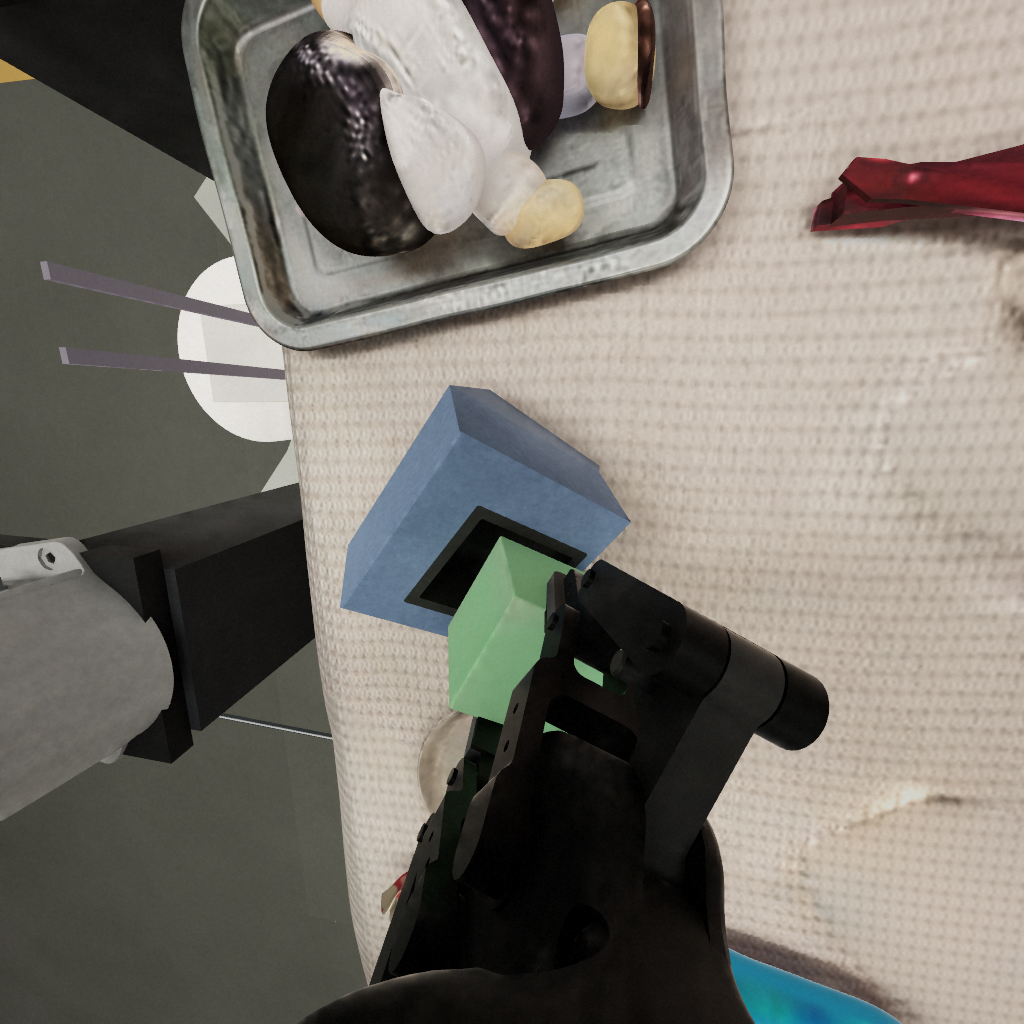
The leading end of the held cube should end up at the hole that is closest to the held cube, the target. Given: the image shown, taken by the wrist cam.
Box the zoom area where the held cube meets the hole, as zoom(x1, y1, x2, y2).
zoom(380, 430, 720, 770)
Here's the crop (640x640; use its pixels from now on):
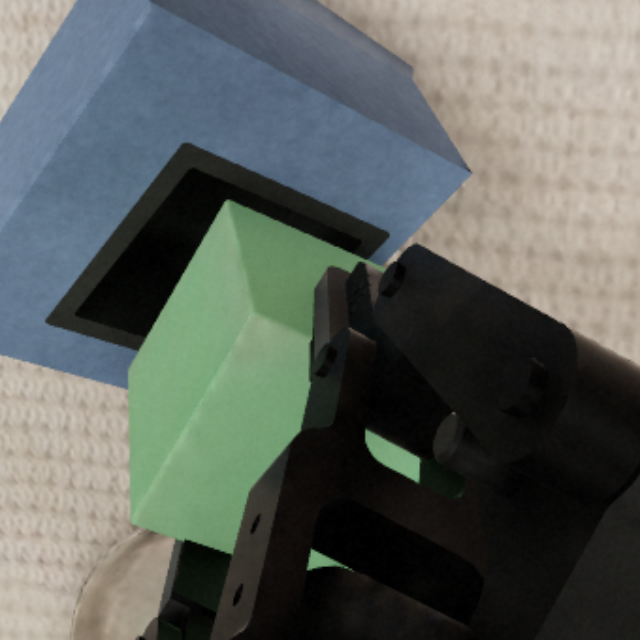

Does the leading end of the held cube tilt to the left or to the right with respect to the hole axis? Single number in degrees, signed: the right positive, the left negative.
1

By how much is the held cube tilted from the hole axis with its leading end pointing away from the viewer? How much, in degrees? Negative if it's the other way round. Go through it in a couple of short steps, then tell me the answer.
If it were straight, the held cube would be seen about 50° from end-on
It's seen about 33° from end-on
Its tail end leans 50 - 33 = 17° toward the viewer, so its leading end points away from the viewer
Answer: 17

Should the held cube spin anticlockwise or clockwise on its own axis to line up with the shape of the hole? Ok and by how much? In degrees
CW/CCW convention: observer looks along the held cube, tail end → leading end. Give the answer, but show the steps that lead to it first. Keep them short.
Across its leading end, its midline runs from (174, 285) to (357, 360)
Matched to the hole, that would run from (179, 278) to (352, 366)
So it's rolled about 5° anticlockwise
Answer: 5 degrees clockwise

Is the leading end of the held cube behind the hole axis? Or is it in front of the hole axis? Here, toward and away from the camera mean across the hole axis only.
behind

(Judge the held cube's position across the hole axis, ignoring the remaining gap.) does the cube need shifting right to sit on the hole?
no

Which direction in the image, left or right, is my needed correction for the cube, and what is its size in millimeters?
Left, 8.7 mm

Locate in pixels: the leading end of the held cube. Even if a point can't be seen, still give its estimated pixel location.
(269, 324)

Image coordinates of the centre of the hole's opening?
(219, 277)

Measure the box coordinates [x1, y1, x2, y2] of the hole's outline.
[73, 165, 364, 368]

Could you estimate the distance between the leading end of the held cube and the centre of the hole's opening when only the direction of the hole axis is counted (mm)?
11.9

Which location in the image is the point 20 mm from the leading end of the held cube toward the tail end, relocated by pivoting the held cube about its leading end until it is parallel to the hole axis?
(288, 393)
